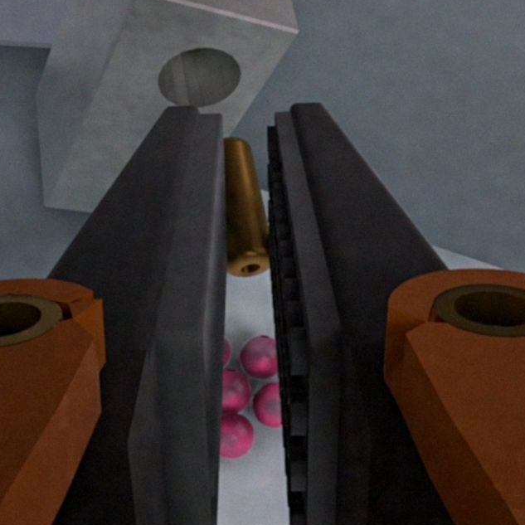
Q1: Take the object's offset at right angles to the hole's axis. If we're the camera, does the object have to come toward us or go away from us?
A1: away from us
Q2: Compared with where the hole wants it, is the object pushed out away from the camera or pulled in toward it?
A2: Pulled in
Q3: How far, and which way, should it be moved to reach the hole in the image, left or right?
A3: 2 mm left
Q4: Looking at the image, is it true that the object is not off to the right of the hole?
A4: No
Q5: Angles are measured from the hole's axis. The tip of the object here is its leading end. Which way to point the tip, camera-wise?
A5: Away from the camera.
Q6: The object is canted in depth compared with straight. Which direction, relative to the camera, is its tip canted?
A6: Toward the camera
